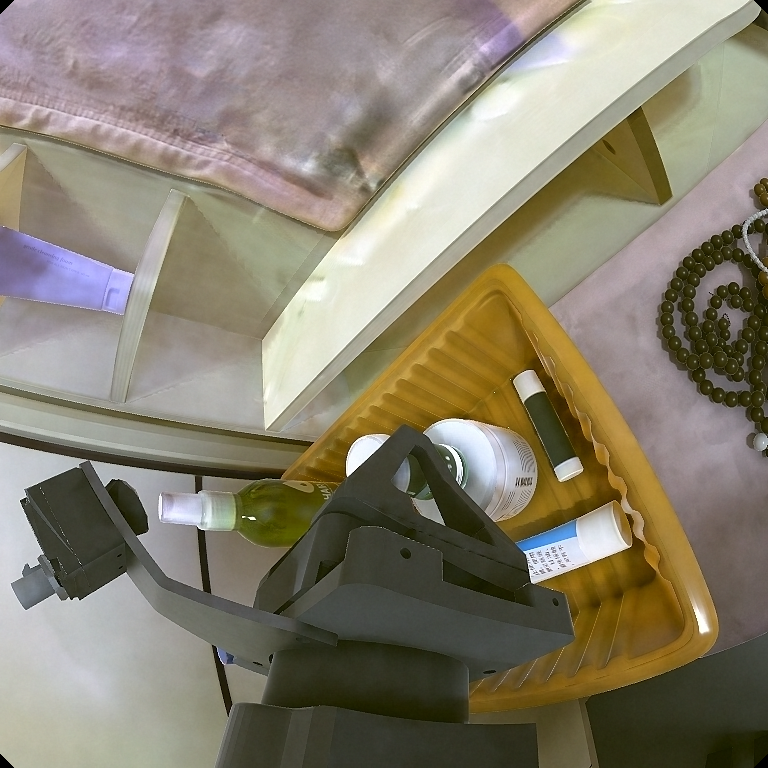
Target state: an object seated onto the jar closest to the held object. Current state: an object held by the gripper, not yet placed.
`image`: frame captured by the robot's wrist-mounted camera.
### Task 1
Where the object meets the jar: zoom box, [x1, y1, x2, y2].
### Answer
[330, 410, 460, 540]
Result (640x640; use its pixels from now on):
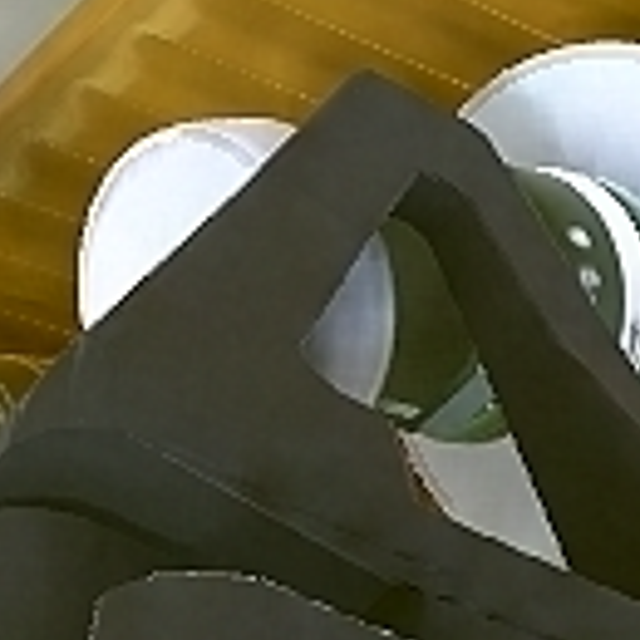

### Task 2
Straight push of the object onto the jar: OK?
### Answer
No. Swing the object's back end 8 deg toward the top of the picture and 3 deg further from the camera, pivoting on its leading end. Shift the object 2 mm further from the camera. Then guide it straight on.

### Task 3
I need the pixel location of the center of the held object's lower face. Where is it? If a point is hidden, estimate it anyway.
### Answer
(265, 293)

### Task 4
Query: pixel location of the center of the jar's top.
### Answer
(392, 300)

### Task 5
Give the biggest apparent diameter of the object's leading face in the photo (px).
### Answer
350

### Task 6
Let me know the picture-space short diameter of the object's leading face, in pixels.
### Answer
243

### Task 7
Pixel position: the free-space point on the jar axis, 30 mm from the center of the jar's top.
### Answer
(149, 285)

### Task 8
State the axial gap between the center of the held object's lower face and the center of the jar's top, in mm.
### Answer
18

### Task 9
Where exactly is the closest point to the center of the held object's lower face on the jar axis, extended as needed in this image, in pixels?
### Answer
(253, 292)

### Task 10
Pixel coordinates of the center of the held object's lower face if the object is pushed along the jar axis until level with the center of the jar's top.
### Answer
(404, 301)
